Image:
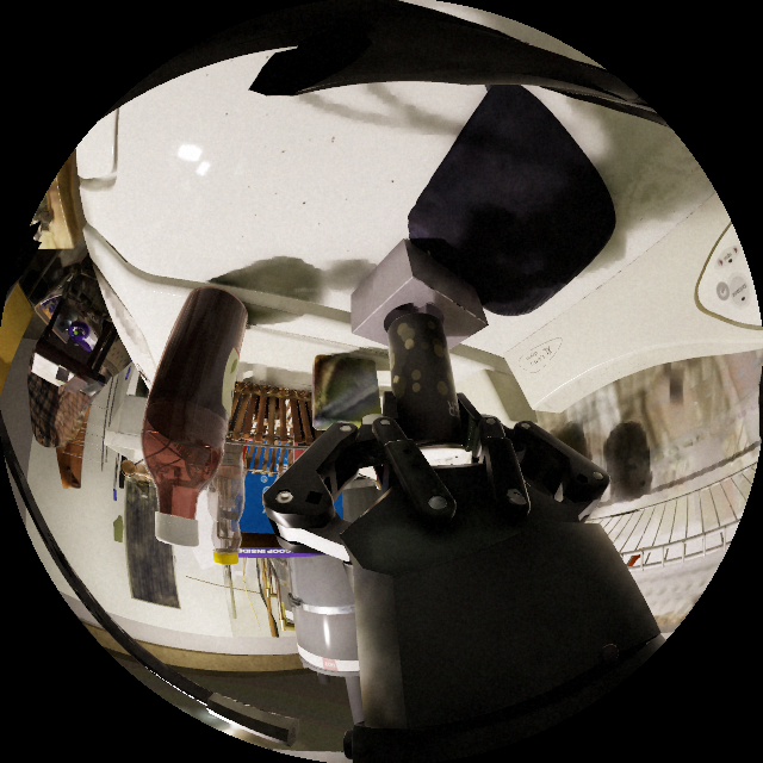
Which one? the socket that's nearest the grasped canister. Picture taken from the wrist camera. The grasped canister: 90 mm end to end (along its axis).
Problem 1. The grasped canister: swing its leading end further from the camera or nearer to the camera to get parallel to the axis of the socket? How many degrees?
1° further
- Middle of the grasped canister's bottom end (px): [415, 328]
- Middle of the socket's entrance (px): [414, 323]
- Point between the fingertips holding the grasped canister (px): [422, 403]
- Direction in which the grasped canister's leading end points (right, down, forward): [-0.07, -0.91, 0.41]
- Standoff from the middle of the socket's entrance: 7 mm
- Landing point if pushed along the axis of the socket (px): [414, 321]
